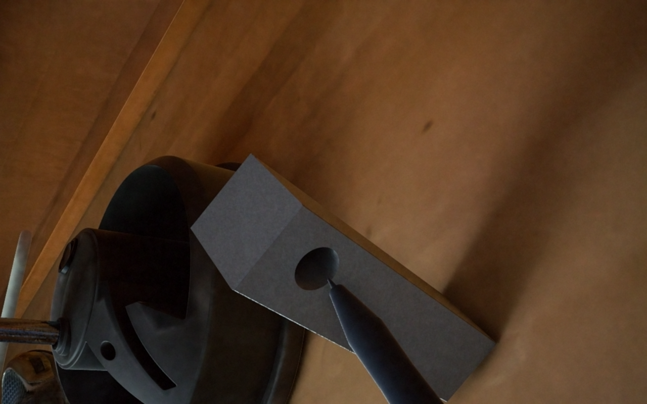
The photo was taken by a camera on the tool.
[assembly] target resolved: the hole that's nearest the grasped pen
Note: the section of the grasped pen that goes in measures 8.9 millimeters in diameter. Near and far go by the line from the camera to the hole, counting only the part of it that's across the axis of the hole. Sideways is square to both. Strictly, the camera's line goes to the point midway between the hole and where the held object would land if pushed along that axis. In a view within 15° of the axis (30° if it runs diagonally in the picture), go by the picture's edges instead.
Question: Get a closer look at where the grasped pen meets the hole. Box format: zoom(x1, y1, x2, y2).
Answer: zoom(230, 180, 430, 380)
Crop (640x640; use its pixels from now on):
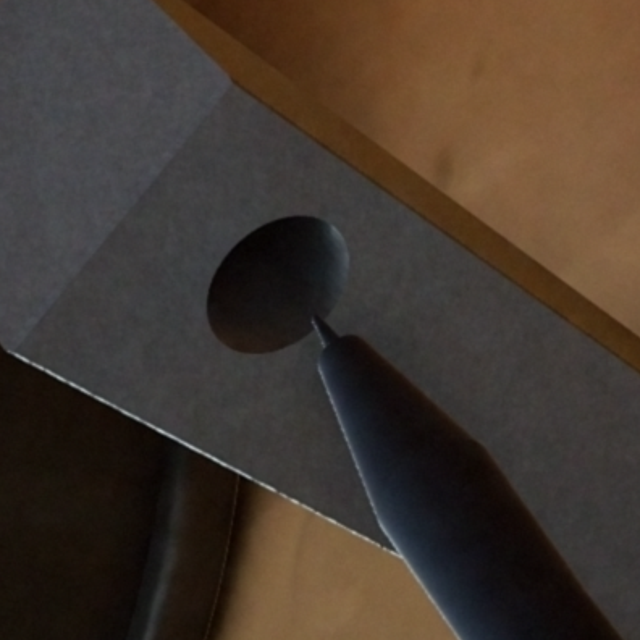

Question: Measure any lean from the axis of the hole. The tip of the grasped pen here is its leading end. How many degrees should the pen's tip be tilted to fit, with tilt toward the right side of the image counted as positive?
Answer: -5.2°

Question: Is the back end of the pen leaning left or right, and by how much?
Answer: Left, 5.2°

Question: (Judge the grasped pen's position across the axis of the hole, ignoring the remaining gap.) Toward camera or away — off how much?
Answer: 5 mm toward the camera.
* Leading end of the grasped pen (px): (314, 315)
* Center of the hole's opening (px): (278, 285)
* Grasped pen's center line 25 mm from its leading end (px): (470, 540)
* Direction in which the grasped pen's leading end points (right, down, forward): [-0.41, -0.50, 0.76]
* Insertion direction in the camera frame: [-0.47, -0.44, 0.76]
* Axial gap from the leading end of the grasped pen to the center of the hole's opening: 10 mm
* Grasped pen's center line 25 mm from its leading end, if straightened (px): (495, 517)
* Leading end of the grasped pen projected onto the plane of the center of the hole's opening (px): (251, 245)
